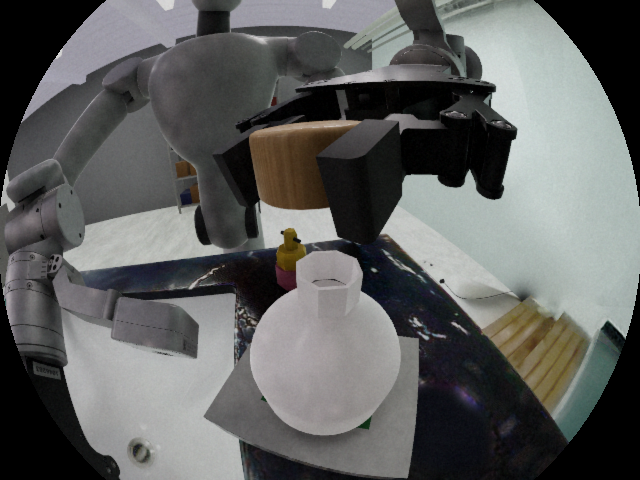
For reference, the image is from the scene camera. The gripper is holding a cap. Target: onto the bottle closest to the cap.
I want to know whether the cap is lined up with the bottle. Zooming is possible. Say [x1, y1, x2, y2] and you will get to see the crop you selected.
[180, 90, 480, 390]
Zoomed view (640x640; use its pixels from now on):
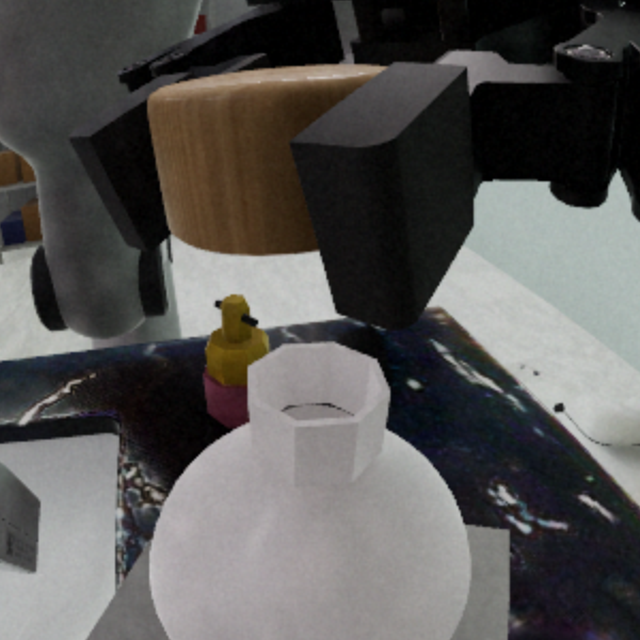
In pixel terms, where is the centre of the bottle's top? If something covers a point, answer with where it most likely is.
(316, 379)
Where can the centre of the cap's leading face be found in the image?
(287, 206)
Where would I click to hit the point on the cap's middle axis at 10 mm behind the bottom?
(280, 127)
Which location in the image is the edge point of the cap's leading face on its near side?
(282, 257)
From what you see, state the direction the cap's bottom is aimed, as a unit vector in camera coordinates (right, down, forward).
[0.07, 0.83, 0.55]
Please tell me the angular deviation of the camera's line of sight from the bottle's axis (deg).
54
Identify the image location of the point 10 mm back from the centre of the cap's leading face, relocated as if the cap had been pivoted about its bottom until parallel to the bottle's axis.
(286, 126)
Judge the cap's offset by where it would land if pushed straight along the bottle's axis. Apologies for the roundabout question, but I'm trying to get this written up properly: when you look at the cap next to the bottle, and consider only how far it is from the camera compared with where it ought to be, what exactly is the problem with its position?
It's too close to the camera
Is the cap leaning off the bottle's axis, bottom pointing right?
Yes
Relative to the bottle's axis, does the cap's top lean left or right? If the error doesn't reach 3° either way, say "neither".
Left
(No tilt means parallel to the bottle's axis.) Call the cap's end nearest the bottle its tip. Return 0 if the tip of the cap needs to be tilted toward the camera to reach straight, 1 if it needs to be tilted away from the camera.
0
